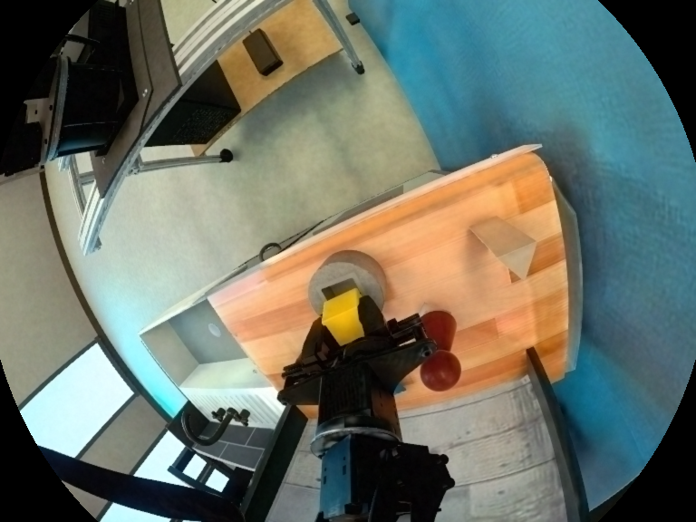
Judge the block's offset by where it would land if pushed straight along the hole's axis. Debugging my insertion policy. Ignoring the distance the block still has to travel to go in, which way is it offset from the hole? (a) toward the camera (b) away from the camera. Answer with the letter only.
b
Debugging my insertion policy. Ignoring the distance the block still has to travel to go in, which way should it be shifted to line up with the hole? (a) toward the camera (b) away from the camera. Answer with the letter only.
a
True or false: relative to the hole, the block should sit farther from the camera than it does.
False
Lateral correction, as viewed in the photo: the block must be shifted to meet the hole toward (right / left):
Left
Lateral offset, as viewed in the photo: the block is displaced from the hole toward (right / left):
Right
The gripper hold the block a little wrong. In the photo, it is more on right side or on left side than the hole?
Right side
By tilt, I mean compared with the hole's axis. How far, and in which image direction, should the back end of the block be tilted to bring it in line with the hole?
12° to the left
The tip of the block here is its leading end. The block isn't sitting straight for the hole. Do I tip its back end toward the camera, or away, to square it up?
Away
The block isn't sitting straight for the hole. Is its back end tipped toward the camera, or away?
Toward
